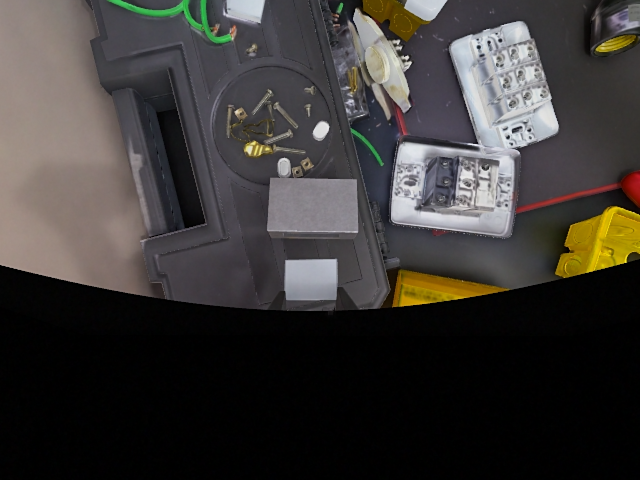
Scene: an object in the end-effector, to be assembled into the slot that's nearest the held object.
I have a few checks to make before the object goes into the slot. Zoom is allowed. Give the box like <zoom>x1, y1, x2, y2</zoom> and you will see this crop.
<zoom>240, 190, 370, 320</zoom>
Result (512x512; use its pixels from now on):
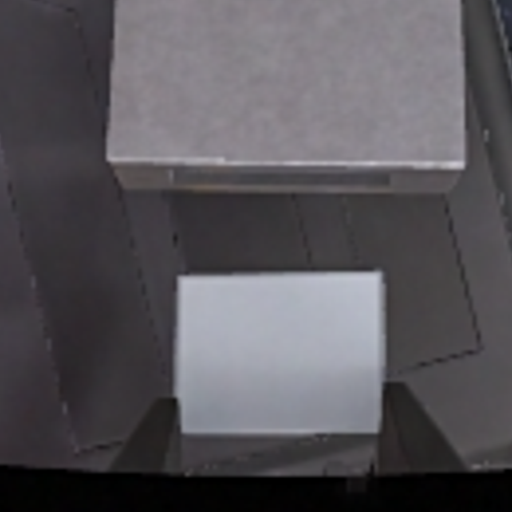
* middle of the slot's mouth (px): (281, 179)
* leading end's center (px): (280, 275)
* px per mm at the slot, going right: 7.1
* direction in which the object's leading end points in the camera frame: [0.00, -0.96, 0.26]
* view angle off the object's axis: 79 degrees
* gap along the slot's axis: 0.015 m
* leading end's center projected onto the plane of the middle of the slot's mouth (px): (281, 170)
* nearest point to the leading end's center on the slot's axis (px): (280, 281)
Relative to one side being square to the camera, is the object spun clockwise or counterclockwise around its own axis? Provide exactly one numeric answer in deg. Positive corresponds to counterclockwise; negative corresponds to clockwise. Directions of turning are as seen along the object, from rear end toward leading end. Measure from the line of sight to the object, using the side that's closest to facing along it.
7
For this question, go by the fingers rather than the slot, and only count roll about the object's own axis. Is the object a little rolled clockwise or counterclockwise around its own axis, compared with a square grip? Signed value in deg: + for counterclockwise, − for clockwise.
8
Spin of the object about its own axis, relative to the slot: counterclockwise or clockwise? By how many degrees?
7 degrees counterclockwise
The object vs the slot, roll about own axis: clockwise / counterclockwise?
counterclockwise
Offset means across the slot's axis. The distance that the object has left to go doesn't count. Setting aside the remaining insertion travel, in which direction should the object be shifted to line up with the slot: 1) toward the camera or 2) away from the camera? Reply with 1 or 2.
2
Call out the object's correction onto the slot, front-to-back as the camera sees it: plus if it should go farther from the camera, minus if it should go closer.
+4 mm
